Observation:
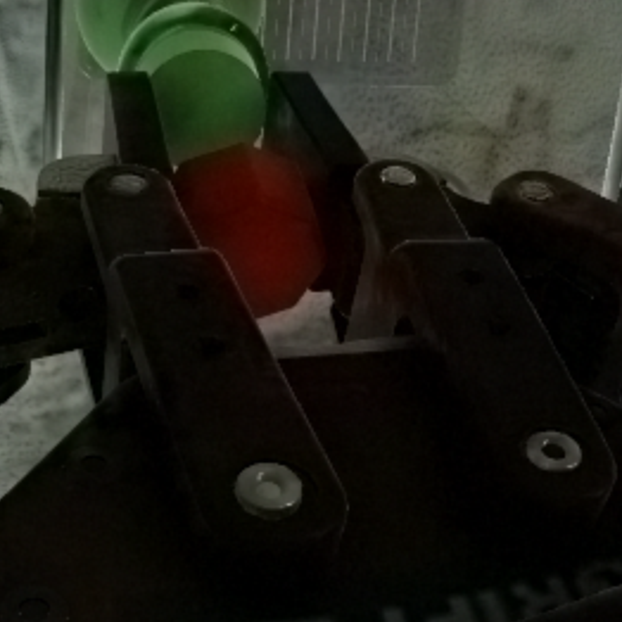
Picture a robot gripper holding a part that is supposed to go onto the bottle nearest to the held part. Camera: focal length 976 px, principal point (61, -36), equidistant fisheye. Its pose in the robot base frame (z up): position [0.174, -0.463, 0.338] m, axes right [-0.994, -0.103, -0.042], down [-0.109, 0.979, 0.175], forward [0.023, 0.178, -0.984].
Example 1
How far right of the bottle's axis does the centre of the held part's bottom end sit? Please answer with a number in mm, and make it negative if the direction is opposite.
0.0
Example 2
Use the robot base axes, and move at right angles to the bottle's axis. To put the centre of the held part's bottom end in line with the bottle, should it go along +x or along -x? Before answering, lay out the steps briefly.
Move right ≈ 0.0 mm, along [-0.91, -0.41, 0.00]
Move farther from the camera ≈ -9.2 mm, along [-0.41, 0.91, 0.00]
x: 0.0 × -0.91 + -9.2 × -0.41 = 3.8 mm
Answer: +x
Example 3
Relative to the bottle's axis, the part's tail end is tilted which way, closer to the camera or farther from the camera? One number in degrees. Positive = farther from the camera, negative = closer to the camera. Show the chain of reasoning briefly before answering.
If it were straight, the part would be seen about 26° from end-on
It's seen about 39° from end-on
Its tail end leans 39 - 26 = 13° farther from the camera, so its leading end points closer to the camera
Answer: 13
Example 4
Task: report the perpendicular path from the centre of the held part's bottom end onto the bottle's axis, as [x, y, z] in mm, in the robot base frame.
[3.8, -8.4, 0.0]
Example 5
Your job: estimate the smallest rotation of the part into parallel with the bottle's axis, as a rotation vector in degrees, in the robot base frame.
[13, 5, 0]
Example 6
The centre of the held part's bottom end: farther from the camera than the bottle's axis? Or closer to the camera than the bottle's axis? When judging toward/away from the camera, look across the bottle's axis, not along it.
Farther
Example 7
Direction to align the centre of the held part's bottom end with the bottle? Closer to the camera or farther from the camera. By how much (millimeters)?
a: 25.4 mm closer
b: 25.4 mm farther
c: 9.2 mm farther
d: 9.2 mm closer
d
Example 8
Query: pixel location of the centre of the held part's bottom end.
(232, 210)
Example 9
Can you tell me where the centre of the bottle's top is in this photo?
(202, 111)
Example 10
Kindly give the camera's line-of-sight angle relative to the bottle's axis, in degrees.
20
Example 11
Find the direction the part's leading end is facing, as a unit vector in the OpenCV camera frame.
[-0.02, -0.39, 0.92]
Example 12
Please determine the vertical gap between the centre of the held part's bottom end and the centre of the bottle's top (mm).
21.0
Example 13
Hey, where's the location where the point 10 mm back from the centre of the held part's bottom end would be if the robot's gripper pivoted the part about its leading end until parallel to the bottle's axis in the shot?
(241, 239)
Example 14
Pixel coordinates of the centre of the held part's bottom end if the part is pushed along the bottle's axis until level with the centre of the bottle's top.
(217, 159)
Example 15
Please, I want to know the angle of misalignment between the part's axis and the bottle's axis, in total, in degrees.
14
